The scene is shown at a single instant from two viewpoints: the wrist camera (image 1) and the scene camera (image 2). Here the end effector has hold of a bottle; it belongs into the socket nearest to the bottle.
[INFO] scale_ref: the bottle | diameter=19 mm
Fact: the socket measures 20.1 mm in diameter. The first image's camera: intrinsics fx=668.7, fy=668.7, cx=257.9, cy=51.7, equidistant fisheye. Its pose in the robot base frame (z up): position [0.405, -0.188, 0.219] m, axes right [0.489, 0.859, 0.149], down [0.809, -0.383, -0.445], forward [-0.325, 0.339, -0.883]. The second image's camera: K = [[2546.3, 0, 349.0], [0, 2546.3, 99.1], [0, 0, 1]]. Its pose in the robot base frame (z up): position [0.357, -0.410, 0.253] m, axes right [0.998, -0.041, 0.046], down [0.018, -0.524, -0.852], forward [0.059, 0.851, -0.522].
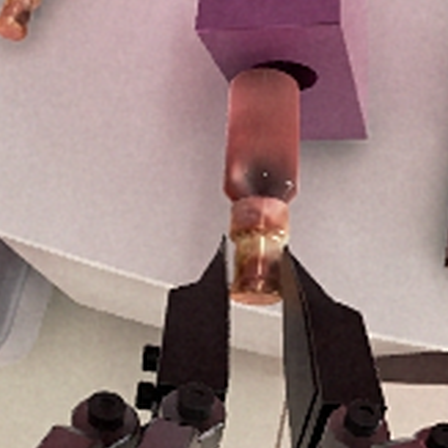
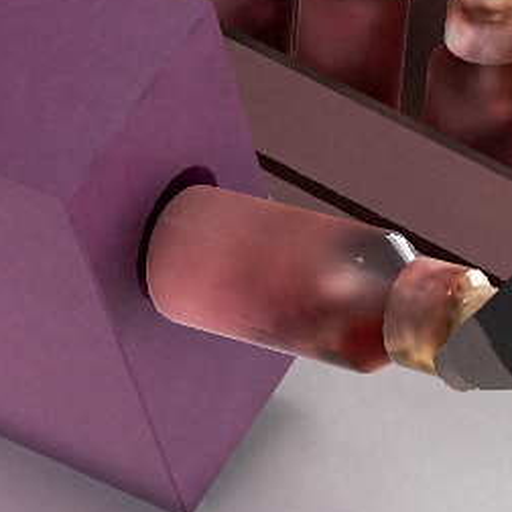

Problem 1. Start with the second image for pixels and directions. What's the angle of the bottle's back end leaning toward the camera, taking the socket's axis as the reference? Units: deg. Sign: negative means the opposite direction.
5
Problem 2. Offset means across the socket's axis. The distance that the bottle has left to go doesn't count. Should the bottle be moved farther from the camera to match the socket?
Yes
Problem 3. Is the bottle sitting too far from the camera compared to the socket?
No
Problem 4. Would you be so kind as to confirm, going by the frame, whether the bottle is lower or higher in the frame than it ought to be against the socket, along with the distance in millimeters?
Lower, 1.9 mm
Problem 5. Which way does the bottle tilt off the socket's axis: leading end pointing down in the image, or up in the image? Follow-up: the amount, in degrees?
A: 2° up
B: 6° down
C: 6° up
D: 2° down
B
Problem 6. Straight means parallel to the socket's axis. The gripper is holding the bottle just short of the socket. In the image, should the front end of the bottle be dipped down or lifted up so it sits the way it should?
up
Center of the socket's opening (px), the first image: (282, 77)
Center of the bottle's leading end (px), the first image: (264, 84)
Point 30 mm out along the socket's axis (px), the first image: (276, 181)
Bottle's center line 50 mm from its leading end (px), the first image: (257, 263)
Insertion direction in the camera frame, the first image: [0.07, -0.89, 0.46]
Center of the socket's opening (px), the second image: (178, 234)
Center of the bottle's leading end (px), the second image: (180, 250)
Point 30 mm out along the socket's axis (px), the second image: (367, 308)
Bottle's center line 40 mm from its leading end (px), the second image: (440, 317)
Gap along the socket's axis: 3.6 mm
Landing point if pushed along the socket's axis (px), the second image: (158, 241)
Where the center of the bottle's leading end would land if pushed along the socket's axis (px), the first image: (265, 72)
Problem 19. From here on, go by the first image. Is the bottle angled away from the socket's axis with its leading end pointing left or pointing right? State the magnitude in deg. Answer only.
Left, 2°
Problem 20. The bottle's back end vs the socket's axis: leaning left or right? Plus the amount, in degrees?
Right, 2°
